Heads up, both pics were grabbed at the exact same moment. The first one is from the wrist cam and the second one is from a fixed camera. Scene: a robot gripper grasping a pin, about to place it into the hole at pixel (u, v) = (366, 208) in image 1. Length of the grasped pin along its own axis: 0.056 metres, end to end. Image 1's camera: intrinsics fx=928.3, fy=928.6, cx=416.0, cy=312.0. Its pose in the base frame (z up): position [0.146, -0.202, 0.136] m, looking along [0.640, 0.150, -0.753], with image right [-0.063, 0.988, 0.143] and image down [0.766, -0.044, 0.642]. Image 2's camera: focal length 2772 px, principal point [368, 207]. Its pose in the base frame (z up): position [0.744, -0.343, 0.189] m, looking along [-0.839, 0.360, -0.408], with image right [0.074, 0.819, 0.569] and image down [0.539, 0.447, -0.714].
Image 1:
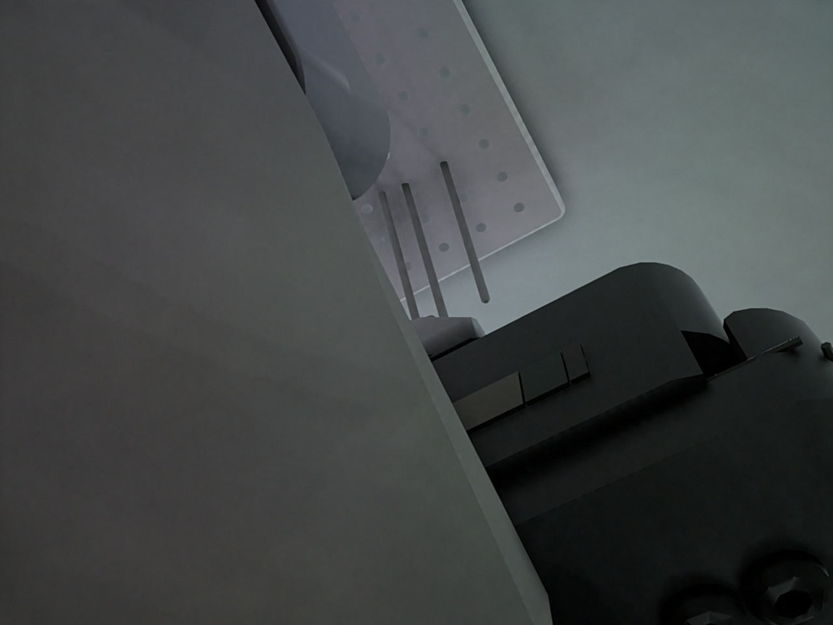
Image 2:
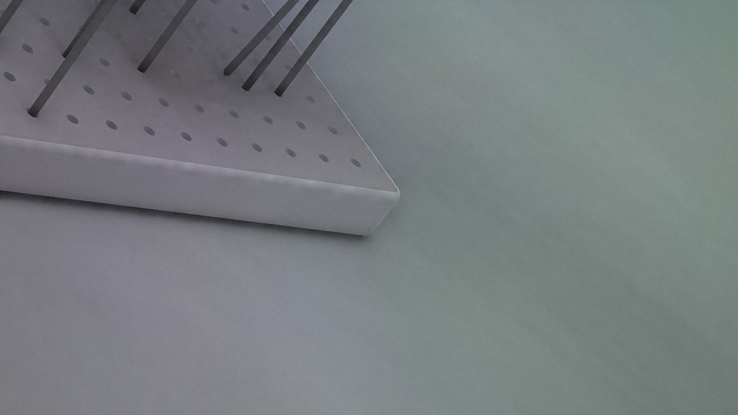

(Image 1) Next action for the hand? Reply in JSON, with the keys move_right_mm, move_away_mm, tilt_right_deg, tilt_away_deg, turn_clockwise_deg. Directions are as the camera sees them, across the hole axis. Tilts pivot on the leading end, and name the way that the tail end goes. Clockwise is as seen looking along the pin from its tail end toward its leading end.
{"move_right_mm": -3.9, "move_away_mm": 4.0, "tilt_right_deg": -2, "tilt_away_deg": -7, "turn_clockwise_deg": 0}
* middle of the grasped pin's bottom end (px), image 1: [381, 192]
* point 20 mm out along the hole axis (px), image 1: [376, 262]
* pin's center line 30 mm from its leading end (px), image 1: [407, 287]
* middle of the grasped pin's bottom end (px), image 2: [225, 74]
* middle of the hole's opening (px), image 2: [211, 81]
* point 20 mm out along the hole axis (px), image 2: [266, 7]
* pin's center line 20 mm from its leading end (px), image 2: [285, 9]
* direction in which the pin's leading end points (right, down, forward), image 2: [-0.62, 0.62, 0.47]
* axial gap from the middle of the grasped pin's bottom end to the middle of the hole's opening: 0.6 mm
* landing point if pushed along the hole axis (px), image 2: [223, 76]
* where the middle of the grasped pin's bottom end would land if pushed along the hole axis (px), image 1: [381, 190]
